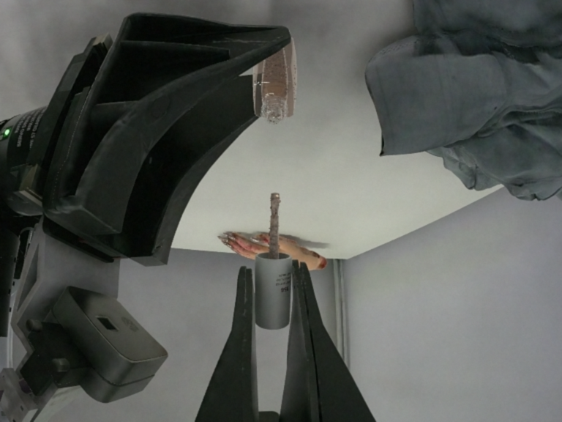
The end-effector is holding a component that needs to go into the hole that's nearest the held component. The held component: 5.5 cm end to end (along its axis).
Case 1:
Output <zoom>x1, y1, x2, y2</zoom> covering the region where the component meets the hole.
<zoom>190, 60, 390, 260</zoom>
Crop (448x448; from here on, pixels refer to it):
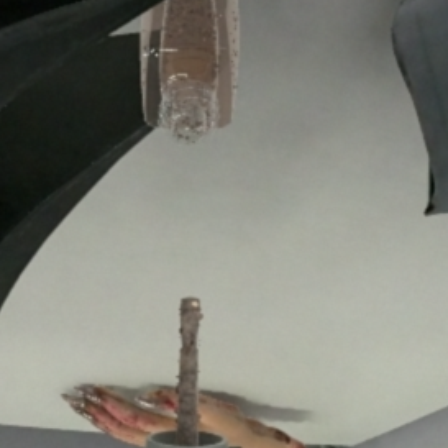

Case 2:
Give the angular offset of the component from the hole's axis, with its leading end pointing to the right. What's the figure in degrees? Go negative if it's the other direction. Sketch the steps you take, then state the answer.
Leading end at [191, 295]
20 mm back along its center line: [188, 410]
If it were straight, that would be at [193, 408]
The difference has a component of 5.4 px to the left
At about 5.95 px/mm, that's 5.4 / 5.95 = 0.9 mm
Its back end leans asin(0.9 / 20) = 3° that way, so its leading end points to the right
=> 3

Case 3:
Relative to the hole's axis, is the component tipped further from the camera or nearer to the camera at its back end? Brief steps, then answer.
If it were straight, the component would be seen about 65° from end-on
It's seen about 90° from end-on
Its back end leans 90 - 65 = 25° further from the camera, so its leading end points nearer to the camera
=> Further

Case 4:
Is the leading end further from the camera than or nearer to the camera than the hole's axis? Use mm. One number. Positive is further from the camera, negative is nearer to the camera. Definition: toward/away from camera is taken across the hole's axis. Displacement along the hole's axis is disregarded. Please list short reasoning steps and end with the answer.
Leading end at [191, 295], hole at [188, 130]
Gap along the axis ≈ 35.2 mm
Pushed straight in, it lands at [188, 136]
Its miss has a component of 5.7 px further from the camera
Scale that way ≈ 3.18 px/mm
Offset = 5.7 / 3.18 = 1.8 mm
=> 1.8

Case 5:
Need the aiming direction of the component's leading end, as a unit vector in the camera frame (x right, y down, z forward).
[0.03, -1.00, -0.06]
